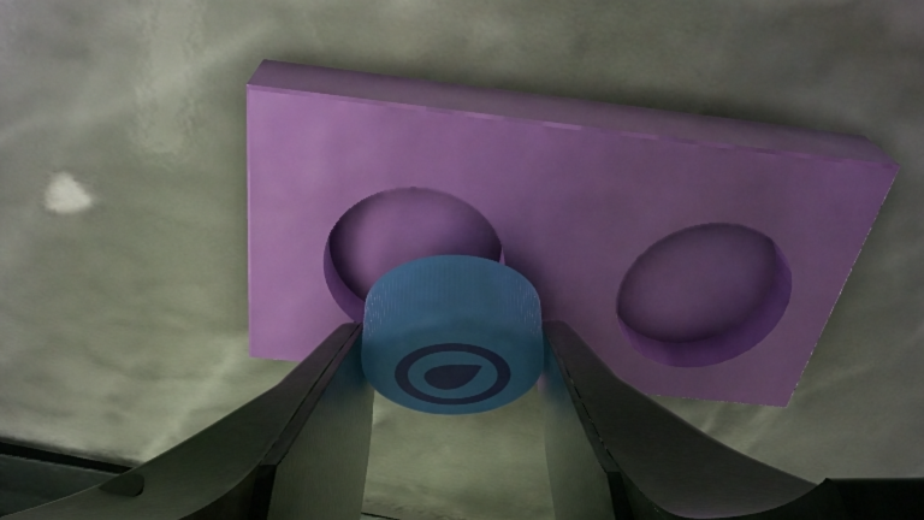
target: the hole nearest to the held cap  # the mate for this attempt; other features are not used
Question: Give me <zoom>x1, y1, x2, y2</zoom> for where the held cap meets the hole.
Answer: <zoom>340, 100, 730, 490</zoom>
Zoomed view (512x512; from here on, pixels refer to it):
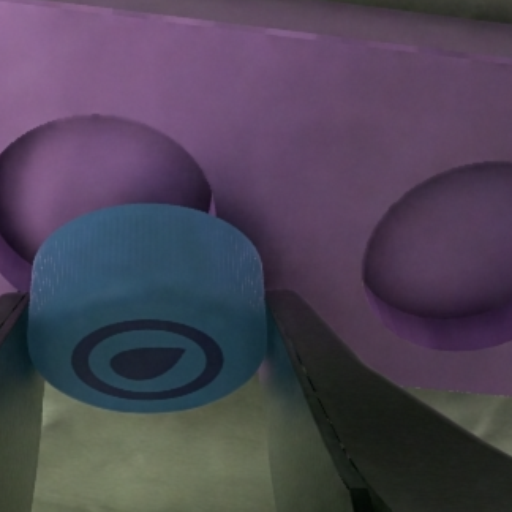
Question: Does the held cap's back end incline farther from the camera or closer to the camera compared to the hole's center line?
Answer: farther
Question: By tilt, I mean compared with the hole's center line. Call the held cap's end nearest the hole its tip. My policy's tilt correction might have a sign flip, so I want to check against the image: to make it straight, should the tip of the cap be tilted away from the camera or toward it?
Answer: The tip should be tilted away from the camera.
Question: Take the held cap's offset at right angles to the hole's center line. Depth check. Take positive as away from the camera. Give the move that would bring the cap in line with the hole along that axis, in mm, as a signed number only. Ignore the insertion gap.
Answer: -4.8
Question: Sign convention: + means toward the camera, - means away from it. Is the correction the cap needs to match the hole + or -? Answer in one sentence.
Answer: The correction is +.
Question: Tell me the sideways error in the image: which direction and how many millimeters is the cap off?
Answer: Right, 7.6 mm
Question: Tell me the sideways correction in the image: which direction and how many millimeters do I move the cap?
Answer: Left, 7.6 mm
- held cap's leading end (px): (147, 277)
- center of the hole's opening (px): (96, 221)
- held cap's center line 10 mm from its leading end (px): (147, 336)
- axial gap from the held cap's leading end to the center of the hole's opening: 0.0072 m
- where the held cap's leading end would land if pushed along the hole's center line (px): (147, 250)
